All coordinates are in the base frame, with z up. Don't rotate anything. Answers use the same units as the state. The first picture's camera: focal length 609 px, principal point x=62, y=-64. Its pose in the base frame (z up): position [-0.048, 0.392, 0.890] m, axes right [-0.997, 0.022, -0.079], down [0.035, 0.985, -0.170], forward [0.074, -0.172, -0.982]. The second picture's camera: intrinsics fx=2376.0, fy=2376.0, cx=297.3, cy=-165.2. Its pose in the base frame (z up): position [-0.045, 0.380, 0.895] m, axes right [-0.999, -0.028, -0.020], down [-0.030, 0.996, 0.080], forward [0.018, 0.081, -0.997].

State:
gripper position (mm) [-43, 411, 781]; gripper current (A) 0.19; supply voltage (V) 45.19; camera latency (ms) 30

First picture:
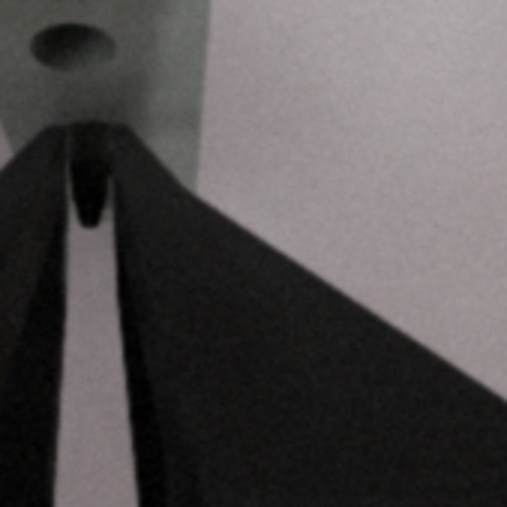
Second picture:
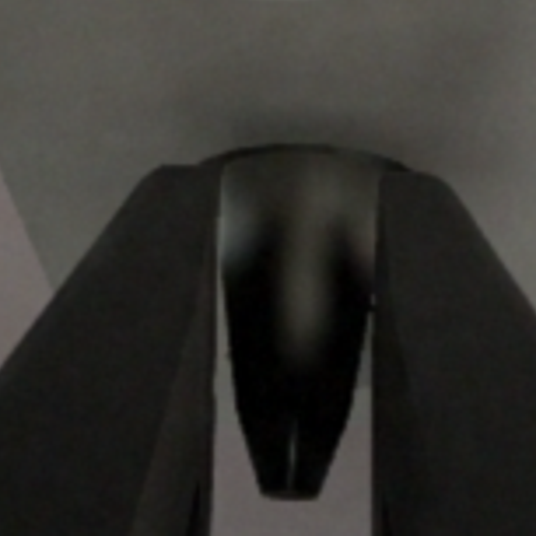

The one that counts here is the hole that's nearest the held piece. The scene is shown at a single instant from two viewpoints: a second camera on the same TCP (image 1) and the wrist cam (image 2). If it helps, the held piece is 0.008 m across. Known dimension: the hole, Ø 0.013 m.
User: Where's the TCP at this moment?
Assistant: [-43, 411, 781]

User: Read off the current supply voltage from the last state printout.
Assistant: 45.19 V

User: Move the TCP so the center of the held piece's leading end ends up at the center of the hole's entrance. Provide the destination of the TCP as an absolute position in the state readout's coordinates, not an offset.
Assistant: [-43, 413, 776]
